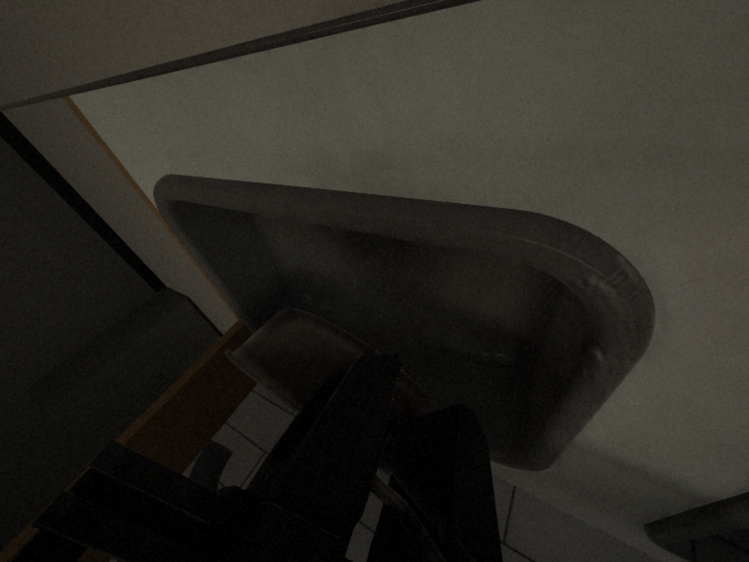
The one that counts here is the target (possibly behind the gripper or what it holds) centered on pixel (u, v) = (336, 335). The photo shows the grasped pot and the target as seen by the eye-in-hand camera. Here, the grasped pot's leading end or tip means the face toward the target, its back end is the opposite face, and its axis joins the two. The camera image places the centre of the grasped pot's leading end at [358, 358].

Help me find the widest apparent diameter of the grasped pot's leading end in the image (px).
176 px

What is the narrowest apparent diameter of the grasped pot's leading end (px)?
29 px

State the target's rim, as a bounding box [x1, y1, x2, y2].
[146, 193, 649, 475]

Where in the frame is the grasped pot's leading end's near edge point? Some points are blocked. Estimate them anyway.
[374, 346]

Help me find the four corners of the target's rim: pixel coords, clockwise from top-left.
[146, 193], [649, 282], [523, 475], [266, 348]

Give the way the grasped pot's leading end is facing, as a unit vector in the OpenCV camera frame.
[0.52, -0.76, 0.39]

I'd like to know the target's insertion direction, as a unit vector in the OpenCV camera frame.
[0.49, -0.66, 0.57]

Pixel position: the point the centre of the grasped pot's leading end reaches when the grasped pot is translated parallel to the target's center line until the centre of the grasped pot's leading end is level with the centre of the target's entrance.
[372, 335]

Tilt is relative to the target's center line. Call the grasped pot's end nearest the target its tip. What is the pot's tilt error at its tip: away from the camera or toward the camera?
The tip is off by 11.9° toward the camera.

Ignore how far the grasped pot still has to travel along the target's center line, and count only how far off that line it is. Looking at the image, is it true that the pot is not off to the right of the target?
No

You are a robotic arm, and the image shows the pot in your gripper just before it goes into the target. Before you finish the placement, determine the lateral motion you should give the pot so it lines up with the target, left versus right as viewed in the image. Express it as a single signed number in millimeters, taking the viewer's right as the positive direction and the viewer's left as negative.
-16 mm

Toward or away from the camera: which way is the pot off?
Toward the camera

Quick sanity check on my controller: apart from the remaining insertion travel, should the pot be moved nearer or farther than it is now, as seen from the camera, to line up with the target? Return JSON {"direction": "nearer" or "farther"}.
{"direction": "farther"}
